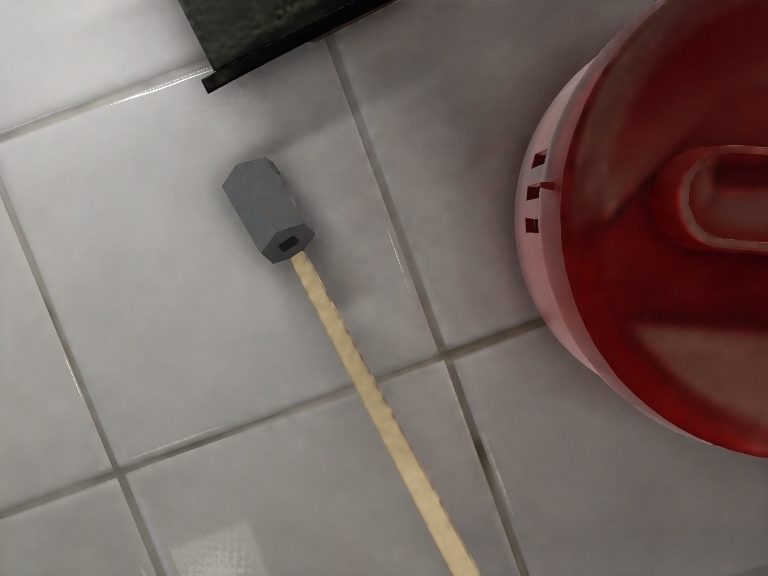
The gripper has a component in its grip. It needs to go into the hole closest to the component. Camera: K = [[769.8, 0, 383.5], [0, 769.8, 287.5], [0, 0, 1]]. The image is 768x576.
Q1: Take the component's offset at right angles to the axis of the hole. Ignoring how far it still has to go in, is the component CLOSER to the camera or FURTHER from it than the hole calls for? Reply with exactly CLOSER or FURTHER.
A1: CLOSER

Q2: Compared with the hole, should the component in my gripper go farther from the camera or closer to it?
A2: It should go farther from the camera.

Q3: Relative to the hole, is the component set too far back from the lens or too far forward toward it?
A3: Too far forward toward the lens, 1.9 mm.

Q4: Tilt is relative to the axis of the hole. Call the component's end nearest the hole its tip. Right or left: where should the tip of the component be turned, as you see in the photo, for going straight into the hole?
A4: left

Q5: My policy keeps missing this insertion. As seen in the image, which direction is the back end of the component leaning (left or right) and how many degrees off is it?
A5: Left, 2 degrees

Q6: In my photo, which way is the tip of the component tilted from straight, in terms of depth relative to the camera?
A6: Away from the camera

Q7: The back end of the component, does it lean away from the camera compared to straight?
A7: No

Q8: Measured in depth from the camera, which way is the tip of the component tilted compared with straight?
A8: Away from the camera
